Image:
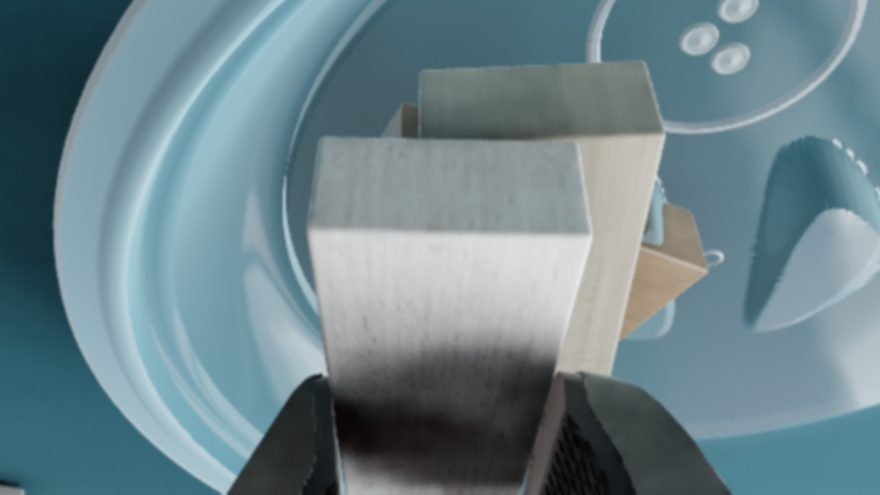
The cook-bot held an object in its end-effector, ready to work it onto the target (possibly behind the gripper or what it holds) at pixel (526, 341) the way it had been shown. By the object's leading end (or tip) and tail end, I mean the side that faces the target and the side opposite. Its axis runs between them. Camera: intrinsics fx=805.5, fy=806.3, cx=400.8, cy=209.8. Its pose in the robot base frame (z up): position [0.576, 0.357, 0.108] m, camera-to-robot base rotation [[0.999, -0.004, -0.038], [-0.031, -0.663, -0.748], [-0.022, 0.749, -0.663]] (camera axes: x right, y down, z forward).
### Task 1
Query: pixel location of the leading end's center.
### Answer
x=436, y=343
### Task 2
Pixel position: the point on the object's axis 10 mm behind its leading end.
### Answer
x=436, y=402
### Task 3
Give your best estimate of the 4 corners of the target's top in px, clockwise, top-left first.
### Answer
x=415, y=144, x=669, y=134, x=593, y=460, x=443, y=462
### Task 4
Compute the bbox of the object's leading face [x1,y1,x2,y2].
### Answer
[319, 134, 579, 464]
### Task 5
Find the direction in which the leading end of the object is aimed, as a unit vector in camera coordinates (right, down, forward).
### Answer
[0.03, -0.76, 0.65]
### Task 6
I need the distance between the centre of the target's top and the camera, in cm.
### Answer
13.4 cm
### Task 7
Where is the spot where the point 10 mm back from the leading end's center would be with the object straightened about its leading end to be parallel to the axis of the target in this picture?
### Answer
x=437, y=401
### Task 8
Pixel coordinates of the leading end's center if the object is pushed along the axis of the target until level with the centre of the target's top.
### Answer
x=436, y=327
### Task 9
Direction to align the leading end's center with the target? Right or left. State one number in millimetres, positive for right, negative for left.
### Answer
14.3
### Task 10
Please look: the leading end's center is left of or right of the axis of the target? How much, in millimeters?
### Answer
Left, 14.3 mm
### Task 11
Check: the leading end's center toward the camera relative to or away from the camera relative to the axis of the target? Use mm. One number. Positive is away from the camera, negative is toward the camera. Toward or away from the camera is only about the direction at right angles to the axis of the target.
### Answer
-5.2
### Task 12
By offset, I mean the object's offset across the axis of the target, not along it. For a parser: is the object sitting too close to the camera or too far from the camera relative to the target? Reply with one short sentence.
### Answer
It is too close to the camera.
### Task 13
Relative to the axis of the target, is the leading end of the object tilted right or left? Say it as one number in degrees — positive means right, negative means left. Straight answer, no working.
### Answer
0.8
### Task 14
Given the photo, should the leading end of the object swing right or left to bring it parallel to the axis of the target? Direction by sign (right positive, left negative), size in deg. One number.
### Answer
-0.8
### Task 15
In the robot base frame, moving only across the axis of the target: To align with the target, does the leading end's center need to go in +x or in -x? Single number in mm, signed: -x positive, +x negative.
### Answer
-14.6
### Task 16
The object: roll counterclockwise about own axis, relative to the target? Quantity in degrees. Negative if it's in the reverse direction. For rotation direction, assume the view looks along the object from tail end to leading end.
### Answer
-4.2
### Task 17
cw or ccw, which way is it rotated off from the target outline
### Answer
cw
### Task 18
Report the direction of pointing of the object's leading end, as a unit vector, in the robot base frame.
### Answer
[0.01, 0.02, -1.00]
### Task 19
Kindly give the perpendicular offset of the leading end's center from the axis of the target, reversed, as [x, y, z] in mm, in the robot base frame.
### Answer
[14.6, -4.1, 0.0]
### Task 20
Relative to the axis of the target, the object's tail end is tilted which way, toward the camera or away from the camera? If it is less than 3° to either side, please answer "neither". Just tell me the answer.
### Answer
neither
